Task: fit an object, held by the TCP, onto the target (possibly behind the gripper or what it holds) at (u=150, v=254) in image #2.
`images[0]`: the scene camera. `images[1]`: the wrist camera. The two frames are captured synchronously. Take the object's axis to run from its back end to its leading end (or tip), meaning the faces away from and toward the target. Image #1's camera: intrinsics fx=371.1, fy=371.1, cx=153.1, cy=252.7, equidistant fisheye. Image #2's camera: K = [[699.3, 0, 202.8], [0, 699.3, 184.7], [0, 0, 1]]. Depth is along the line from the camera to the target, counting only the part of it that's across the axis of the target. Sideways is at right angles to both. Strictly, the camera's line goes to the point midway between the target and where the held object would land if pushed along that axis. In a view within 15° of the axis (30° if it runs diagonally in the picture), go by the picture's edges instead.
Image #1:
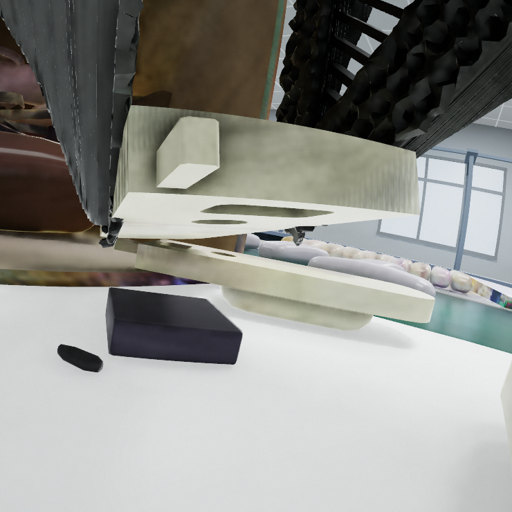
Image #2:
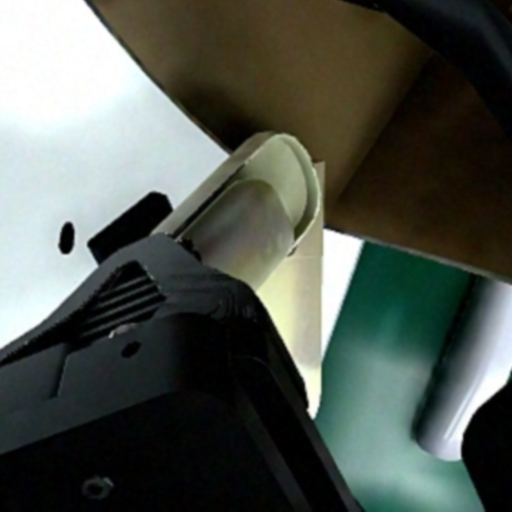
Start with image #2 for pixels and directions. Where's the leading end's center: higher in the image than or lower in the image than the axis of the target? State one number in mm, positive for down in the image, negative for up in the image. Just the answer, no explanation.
1
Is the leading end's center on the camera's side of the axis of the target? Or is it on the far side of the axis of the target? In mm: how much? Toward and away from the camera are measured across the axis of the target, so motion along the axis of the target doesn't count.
0 mm
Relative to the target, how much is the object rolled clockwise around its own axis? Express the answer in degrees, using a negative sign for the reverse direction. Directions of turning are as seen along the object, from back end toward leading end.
-0.6
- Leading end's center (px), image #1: (185, 229)
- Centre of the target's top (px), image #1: (168, 307)
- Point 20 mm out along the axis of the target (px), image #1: (184, 214)
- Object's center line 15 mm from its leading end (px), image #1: (185, 159)
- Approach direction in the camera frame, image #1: [-0.16, 0.98, 0.12]
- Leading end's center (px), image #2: (185, 273)
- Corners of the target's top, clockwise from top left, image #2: (96, 249), (168, 192), (199, 259), (133, 316)
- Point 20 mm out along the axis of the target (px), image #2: (192, 274)
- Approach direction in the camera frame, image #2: [-0.62, -0.19, 0.76]
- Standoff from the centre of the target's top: 17 mm
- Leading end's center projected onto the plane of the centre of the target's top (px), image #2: (150, 256)
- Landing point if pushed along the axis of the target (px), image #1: (171, 307)
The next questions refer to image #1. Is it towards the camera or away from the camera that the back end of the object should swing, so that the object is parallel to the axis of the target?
Towards
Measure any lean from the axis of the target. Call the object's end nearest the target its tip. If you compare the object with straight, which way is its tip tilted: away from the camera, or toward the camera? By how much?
Toward the camera, 6.2 degrees
